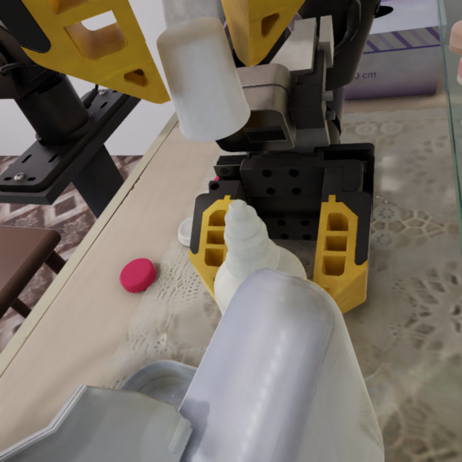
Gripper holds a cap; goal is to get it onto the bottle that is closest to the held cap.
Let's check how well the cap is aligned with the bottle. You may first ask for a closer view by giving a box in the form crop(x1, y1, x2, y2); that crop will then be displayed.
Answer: crop(120, 0, 340, 220)
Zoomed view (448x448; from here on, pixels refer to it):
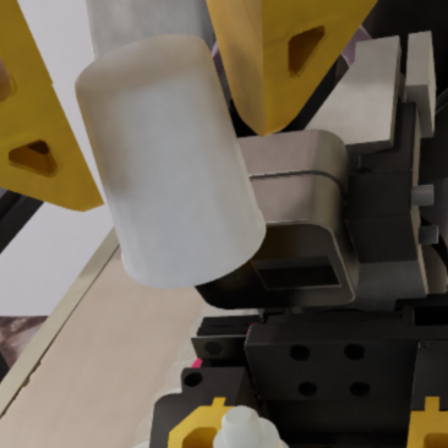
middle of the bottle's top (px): (238, 414)
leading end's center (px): (194, 246)
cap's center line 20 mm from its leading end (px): (159, 130)
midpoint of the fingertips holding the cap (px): (170, 156)
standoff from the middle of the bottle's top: 30.6 mm
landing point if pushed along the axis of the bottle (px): (235, 384)
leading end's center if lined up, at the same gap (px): (195, 274)
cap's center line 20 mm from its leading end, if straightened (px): (159, 129)
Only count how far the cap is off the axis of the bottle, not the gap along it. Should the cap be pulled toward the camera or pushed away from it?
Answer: pulled
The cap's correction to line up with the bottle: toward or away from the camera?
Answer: Toward
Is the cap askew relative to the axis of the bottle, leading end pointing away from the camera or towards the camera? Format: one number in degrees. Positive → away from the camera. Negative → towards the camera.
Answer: 1.0
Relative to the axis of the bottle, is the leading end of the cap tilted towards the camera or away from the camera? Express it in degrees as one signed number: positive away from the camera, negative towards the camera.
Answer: 1.0
